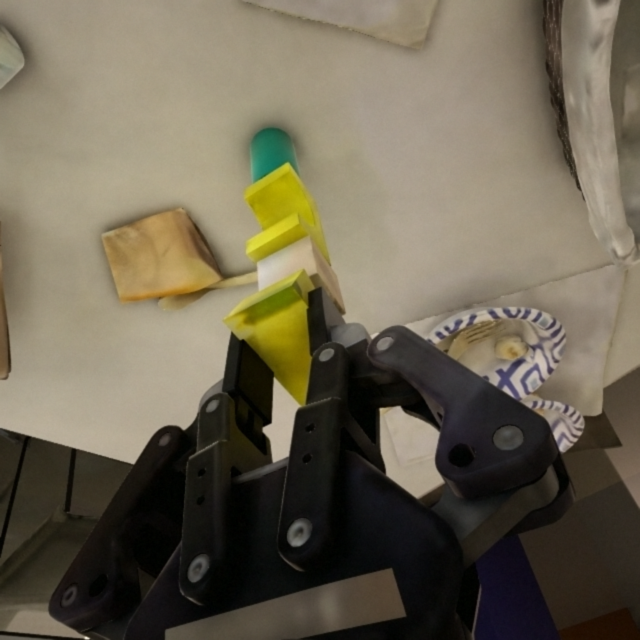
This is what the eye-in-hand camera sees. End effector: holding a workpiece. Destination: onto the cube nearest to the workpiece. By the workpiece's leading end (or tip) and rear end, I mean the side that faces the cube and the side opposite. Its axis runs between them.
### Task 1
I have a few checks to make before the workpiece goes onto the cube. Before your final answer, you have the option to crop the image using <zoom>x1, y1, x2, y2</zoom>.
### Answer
<zoom>200, 230, 430, 460</zoom>
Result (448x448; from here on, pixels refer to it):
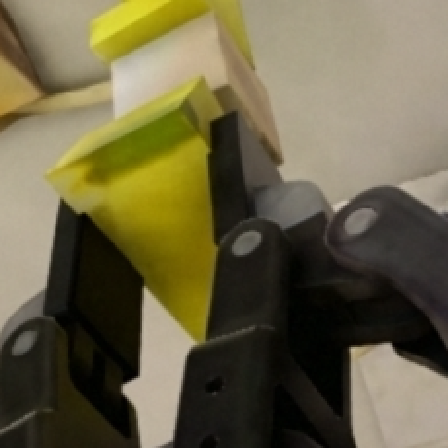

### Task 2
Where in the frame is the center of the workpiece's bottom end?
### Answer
x=211, y=226

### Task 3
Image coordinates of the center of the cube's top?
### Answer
x=202, y=152

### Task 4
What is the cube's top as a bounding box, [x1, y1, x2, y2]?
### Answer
[112, 81, 288, 216]

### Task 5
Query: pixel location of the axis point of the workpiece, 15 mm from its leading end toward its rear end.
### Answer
x=200, y=253

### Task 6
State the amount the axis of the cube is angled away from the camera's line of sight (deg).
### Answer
42

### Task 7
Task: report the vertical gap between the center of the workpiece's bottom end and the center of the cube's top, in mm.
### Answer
17

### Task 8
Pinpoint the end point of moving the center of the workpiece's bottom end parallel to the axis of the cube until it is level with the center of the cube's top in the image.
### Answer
x=203, y=174

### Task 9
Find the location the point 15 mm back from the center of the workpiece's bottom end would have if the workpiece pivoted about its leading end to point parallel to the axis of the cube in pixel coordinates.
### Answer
x=219, y=279

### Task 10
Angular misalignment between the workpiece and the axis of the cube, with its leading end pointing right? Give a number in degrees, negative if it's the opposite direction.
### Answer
+11

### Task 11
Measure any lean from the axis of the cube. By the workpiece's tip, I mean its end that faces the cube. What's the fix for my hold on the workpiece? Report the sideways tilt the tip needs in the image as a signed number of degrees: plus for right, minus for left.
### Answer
-11°

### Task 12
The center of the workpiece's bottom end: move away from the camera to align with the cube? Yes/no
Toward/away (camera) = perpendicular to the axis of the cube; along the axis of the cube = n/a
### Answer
No

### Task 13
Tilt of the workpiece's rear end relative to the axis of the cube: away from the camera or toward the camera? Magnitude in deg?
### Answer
27° toward

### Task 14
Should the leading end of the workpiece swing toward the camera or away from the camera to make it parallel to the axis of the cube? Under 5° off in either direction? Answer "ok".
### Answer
Toward

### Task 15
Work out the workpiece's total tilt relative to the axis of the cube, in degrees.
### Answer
29

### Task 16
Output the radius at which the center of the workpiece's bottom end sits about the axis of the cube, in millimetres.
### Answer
7
